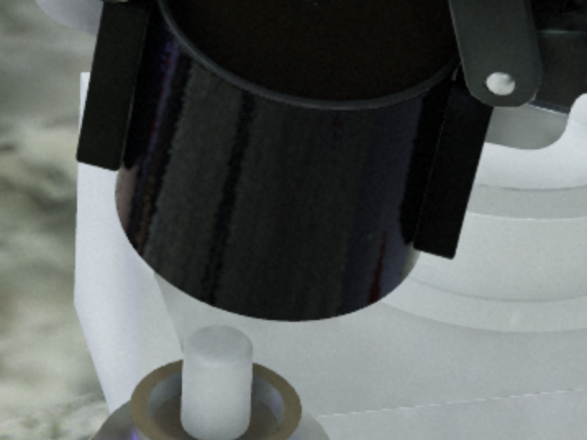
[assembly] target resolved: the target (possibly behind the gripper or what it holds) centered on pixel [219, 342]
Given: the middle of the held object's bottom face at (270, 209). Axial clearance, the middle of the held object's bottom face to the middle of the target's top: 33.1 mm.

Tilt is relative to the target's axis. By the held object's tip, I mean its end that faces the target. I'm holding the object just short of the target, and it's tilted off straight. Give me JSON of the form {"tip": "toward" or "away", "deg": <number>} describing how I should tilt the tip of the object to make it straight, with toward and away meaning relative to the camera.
{"tip": "toward", "deg": 9.3}

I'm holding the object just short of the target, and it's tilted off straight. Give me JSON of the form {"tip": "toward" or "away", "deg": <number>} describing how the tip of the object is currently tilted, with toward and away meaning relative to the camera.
{"tip": "away", "deg": 9.3}

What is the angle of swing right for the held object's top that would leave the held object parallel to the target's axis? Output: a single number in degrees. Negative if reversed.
-5.8

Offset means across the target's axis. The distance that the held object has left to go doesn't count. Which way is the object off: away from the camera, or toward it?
toward
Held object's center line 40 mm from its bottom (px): (307, 30)
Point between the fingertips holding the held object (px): (274, 183)
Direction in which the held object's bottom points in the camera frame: [-0.18, 0.69, 0.70]
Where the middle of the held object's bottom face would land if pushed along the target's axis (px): (260, 369)
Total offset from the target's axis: 10.2 mm
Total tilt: 11.0°
